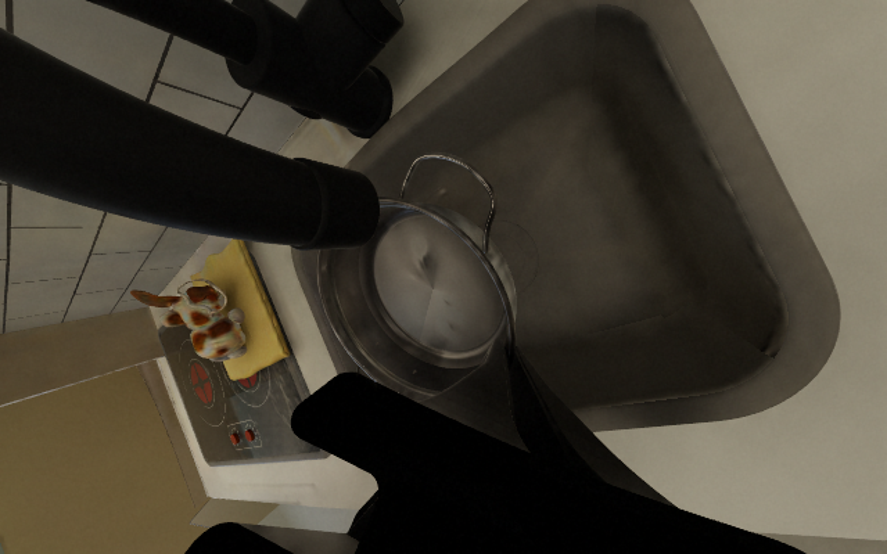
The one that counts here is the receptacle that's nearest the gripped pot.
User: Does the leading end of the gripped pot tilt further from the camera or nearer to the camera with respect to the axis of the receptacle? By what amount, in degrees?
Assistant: Nearer, 5 deg
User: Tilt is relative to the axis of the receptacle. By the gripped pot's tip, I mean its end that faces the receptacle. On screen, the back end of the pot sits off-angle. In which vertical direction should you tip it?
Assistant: Up
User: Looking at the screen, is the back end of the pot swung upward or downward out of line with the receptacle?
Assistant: downward
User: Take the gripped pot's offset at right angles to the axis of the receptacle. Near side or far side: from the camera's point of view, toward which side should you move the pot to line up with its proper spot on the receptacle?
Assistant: Near side
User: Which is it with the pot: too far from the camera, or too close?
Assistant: Too far from the camera, 6.3 mm.
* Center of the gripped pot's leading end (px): (433, 288)
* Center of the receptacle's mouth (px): (450, 277)
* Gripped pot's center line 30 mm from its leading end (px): (399, 317)
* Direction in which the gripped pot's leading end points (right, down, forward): [0.46, -0.37, 0.80]
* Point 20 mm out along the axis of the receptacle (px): (430, 284)
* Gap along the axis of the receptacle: 9.0 mm
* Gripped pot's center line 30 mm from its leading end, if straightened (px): (397, 302)
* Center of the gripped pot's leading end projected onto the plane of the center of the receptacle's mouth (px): (442, 285)
